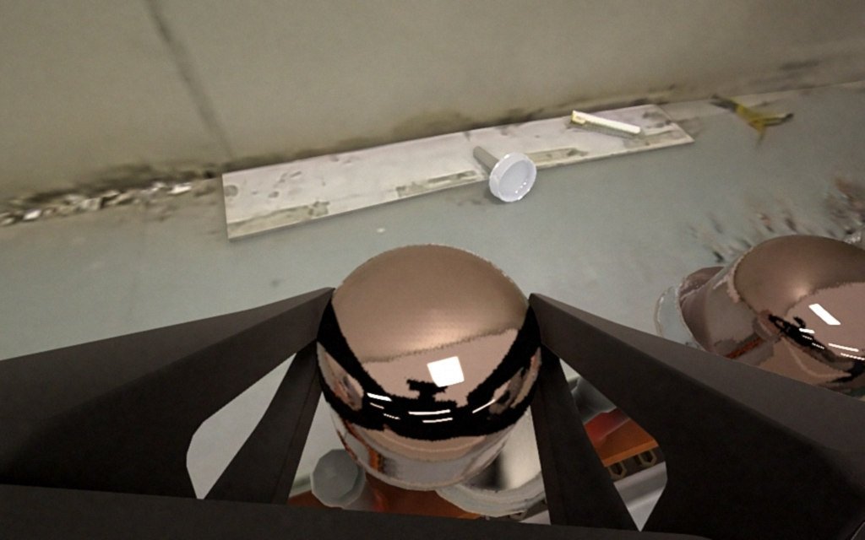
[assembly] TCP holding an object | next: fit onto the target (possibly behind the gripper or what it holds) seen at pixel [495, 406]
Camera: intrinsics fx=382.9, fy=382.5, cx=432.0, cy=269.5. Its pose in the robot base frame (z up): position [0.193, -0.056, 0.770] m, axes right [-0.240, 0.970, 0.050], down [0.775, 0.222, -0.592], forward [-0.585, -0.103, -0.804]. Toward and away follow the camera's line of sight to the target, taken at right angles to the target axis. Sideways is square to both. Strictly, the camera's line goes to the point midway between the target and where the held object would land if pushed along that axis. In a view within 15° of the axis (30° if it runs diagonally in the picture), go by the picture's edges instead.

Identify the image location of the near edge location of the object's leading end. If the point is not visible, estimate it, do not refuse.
(385, 482)
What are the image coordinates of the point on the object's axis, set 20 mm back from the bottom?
(428, 356)
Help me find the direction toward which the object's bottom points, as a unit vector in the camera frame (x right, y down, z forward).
[-0.06, 0.61, 0.79]
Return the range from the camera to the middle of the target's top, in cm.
12.5 cm
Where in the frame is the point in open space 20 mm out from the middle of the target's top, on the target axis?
(508, 382)
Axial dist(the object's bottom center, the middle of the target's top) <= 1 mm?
No
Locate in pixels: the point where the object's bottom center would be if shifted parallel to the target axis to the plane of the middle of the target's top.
(424, 389)
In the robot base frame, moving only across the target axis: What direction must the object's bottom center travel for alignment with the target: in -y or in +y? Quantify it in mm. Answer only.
22 mm +y
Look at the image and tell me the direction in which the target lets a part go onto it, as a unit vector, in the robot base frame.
[0.00, 0.00, -1.00]
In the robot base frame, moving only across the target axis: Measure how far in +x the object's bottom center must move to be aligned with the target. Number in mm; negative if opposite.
-1
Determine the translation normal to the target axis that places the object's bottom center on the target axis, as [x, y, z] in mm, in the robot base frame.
[-0.6, 22.1, 0.0]
